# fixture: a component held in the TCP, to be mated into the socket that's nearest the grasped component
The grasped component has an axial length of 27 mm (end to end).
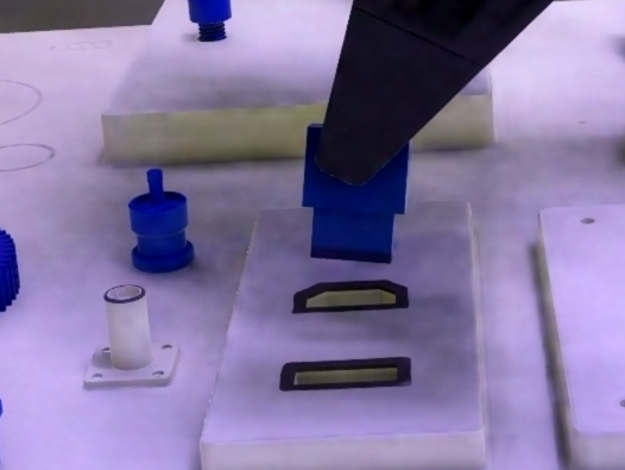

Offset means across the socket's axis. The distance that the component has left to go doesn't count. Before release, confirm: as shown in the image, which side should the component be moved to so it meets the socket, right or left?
Left
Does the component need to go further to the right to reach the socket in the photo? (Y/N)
N
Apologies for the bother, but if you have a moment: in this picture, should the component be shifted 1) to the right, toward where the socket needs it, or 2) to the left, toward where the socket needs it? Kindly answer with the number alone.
2
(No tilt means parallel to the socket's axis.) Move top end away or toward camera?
toward
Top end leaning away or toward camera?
away
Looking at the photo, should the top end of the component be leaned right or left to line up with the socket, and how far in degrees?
Left, 8°
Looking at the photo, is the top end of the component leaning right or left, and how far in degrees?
Right, 8°
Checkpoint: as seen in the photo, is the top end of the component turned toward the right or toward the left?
right
